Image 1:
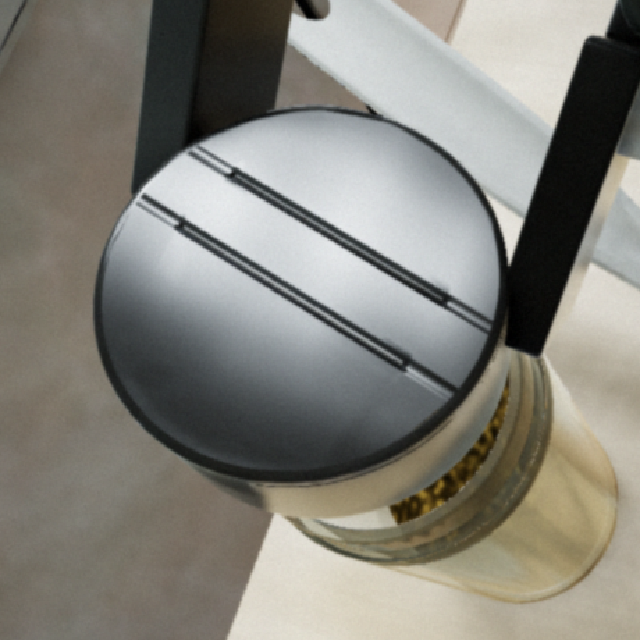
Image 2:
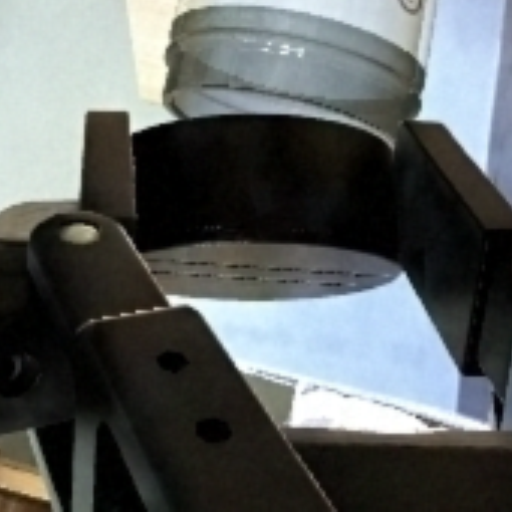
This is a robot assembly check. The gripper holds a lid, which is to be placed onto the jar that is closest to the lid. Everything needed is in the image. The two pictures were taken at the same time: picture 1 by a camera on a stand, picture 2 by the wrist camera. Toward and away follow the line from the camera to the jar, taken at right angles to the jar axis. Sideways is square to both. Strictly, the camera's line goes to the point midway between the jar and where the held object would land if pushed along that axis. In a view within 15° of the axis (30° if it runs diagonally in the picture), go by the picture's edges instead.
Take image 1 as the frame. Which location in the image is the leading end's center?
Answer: (332, 341)
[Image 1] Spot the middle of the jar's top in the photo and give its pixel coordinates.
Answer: (373, 389)
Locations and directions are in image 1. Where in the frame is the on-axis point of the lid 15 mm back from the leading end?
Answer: (309, 295)
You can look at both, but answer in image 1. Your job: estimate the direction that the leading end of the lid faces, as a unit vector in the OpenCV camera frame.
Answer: [0.00, 0.34, 0.94]
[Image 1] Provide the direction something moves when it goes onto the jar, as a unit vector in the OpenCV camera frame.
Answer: [0.25, 0.31, 0.92]
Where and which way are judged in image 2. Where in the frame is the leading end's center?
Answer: (247, 160)
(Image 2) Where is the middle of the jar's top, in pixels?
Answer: (279, 129)
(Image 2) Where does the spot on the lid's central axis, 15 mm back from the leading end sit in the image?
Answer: (251, 247)
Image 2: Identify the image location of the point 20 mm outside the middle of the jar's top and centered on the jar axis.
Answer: (257, 240)
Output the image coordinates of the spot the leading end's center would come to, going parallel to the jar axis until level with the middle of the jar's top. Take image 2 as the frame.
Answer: (256, 119)
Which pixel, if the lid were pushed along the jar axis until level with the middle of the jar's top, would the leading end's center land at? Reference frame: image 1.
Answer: (355, 359)
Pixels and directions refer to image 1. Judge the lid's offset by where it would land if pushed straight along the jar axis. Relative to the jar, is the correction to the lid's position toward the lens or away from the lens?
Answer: Toward the lens
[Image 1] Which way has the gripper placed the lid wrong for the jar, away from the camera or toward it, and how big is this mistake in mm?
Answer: Away from the camera, 5.4 mm.
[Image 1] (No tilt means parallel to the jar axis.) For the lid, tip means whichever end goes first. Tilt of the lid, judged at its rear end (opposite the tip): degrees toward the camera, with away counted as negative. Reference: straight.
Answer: 10°
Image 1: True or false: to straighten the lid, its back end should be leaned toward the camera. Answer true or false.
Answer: false
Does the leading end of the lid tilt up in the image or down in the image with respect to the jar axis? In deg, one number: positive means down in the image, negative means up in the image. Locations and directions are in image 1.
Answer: +10
